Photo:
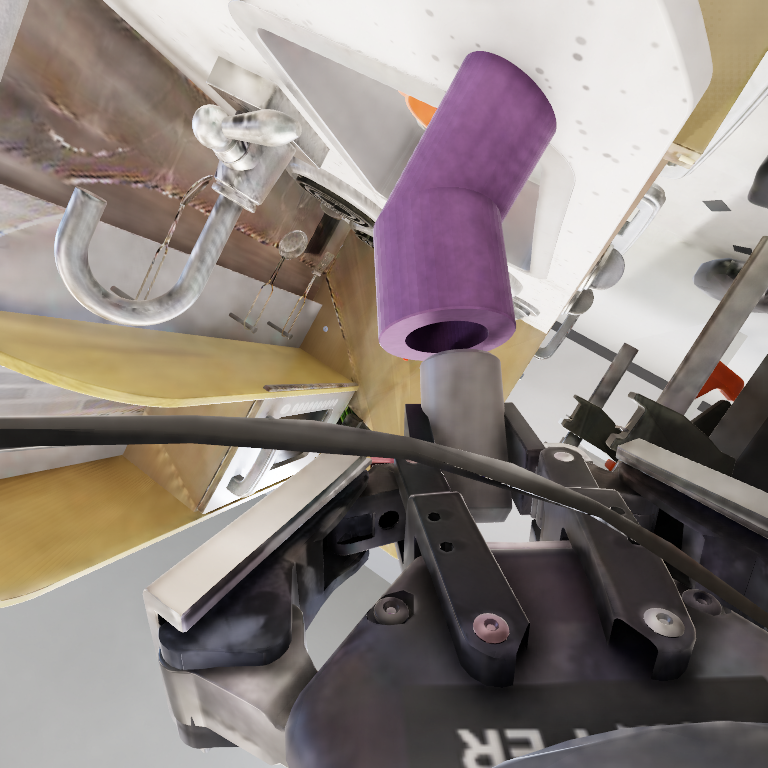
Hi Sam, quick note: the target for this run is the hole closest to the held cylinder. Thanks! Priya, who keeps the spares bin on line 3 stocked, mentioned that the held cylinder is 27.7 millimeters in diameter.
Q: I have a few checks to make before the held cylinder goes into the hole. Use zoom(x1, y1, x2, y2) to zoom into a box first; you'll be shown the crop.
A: zoom(260, 200, 590, 530)
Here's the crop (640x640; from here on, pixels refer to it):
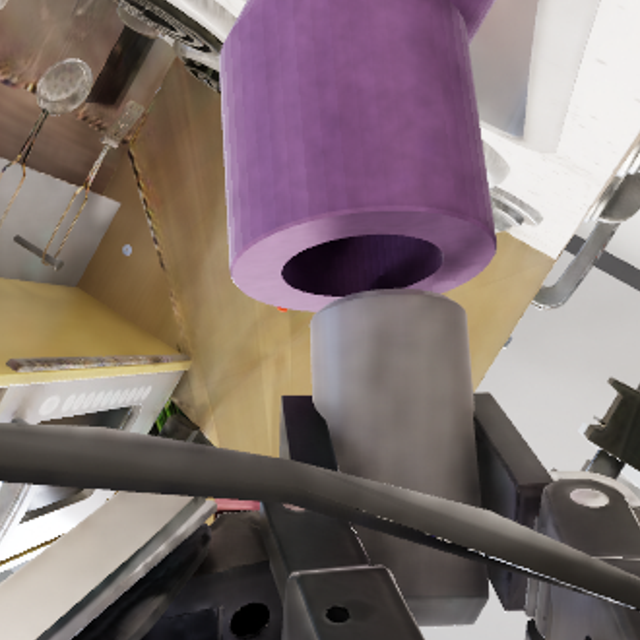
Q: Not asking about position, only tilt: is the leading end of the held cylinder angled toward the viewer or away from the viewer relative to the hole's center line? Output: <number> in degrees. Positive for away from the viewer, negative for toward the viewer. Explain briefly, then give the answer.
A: If it were straight, the held cylinder would be seen about 71° from end-on
It's seen about 72° from end-on
Its tail end leans 72 - 71 = 1° away from the viewer, so its leading end points toward the viewer
Answer: -1
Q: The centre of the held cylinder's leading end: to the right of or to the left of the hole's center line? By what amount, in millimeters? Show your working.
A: Leading end at (386, 310), hole at (361, 268)
Gap along the axis ≈ 6.7 mm
Pushed straight in, it lands at (383, 275)
Its miss has a component of 20.5 px to the right
Scale that way ≈ 5.63 px/mm
Offset = 20.5 / 5.63 = 3.6 mm
Answer: 3.6 mm right
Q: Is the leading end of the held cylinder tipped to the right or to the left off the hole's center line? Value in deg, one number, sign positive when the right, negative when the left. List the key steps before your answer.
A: Leading end at (386, 310)
30 mm back along its center line: (396, 477)
If it were straight, that would be at (403, 476)
The difference has a component of 7.5 px to the left
At about 5.94 px/mm, that's 7.5 / 5.94 = 1.3 mm
Its tail end leans asin(1.3 / 30) = 2° that way, so its leading end points to the right
Answer: 2
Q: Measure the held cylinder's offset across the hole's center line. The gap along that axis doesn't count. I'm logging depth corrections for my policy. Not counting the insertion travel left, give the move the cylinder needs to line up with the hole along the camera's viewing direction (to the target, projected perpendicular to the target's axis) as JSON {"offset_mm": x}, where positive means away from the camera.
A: {"offset_mm": -4.8}
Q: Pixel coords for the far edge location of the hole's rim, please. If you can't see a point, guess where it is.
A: (365, 295)
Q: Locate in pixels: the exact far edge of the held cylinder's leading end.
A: (388, 331)
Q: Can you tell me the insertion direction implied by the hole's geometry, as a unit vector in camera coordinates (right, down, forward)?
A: [-0.05, -0.96, 0.29]
